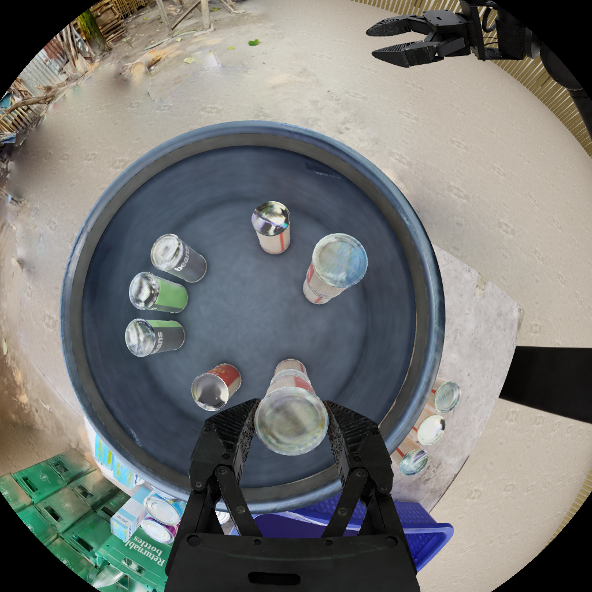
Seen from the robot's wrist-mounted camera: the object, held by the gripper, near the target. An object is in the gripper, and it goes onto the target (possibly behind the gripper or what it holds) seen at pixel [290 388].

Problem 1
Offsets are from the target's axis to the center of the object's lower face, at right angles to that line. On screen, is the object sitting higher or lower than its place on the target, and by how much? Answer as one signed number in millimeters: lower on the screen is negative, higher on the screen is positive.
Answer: +2.4 mm
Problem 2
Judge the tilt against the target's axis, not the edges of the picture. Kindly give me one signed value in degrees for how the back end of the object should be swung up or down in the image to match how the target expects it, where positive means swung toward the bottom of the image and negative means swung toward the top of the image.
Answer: +6°
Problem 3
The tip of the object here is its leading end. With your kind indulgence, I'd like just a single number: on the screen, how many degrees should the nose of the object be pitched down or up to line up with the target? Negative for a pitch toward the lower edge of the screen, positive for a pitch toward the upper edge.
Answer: +6°
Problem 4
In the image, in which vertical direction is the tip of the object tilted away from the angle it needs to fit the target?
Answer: Down
